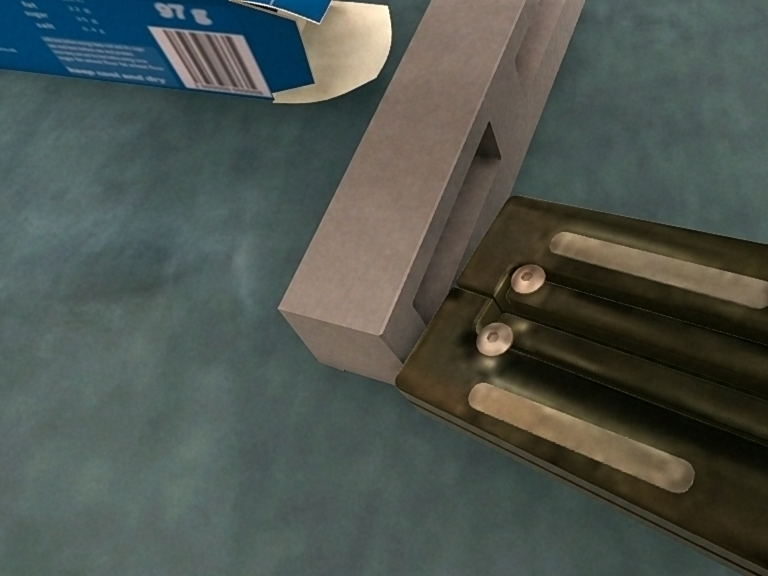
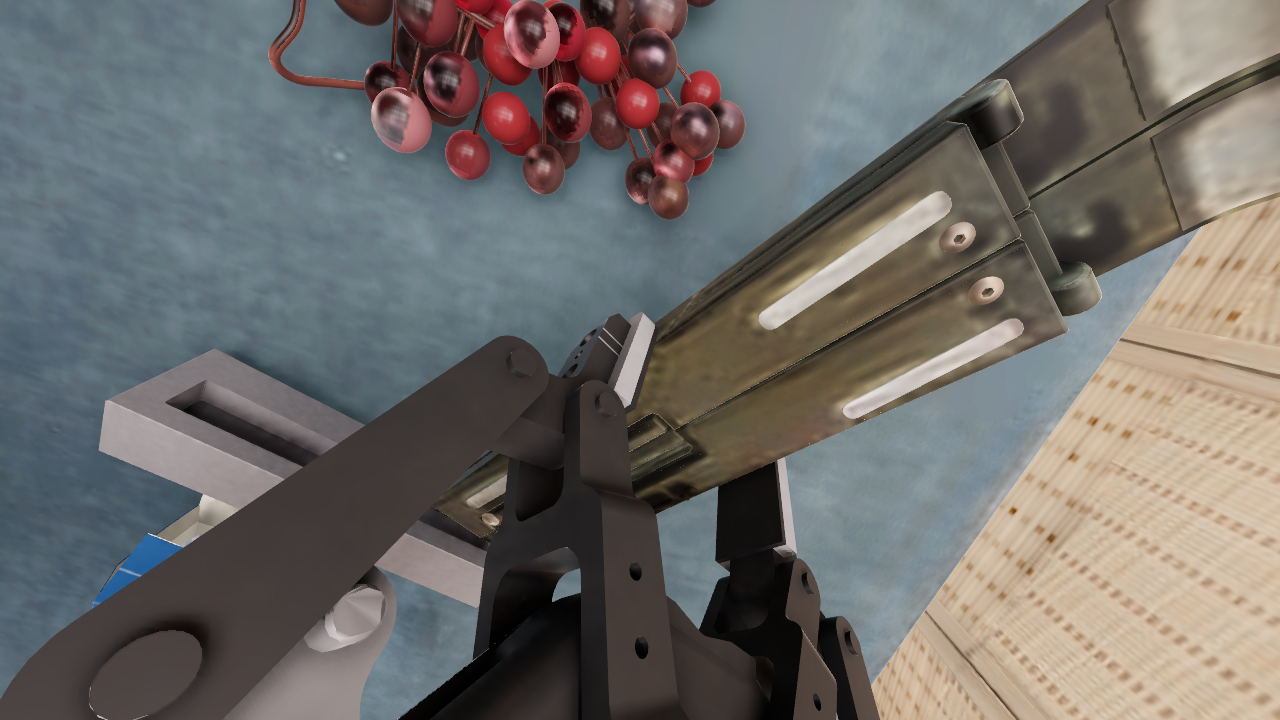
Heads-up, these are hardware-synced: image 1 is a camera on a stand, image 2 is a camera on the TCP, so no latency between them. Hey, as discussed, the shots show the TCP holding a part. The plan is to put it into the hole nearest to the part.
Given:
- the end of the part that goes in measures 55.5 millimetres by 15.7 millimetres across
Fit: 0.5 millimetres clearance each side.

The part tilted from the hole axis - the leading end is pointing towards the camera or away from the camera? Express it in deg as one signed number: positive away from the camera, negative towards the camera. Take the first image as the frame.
+13
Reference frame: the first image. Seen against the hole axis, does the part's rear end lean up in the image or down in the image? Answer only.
Down
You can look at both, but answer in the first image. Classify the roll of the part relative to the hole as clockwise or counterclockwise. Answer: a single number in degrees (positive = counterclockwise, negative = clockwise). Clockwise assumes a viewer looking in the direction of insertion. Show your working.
Across its leading end, its midline runs from [404, 398] to [519, 211]
Matched to the hole, that would run from [406, 400] to [518, 208]
So it's rolled about 2° clockwise
Final answer: -2
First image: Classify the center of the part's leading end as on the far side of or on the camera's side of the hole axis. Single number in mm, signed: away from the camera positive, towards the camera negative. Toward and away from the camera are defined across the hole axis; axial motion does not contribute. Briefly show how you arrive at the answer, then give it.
The first image: leading end at [464, 300], hole at [461, 224]
The second image: leading end at [489, 523], hole at [439, 510]
Let g be the gap along the axis, d the offset away from the first image's camera, and s the offset downward in the first image
s ≈ 18.5 mm
In the first image it looks 3.9 mm out along the axis: 0.92 g + 0.39 d - 0.02 s = 3.9
In the second image it looks 21.8 mm across the axis (right is positive): -0.55 d + 0.84 s = 21.8
Solving: g = 9.5 mm, d = -11.4 mm
Final answer: -11.4
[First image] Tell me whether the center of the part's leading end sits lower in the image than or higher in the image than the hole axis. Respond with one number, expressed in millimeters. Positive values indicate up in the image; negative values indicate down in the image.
-18.5
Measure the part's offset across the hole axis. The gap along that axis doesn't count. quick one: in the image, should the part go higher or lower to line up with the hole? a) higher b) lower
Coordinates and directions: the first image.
a
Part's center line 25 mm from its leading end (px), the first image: [556, 331]
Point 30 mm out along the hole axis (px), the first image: [575, 243]
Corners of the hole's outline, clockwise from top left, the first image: [489, 119], [501, 158], [431, 333], [411, 304]
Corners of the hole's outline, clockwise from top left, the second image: [390, 468], [499, 522], [487, 552], [367, 496]
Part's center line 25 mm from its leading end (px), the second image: [520, 505]
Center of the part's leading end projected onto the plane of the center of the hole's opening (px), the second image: [479, 534]
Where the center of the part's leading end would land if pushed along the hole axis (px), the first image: [429, 292]
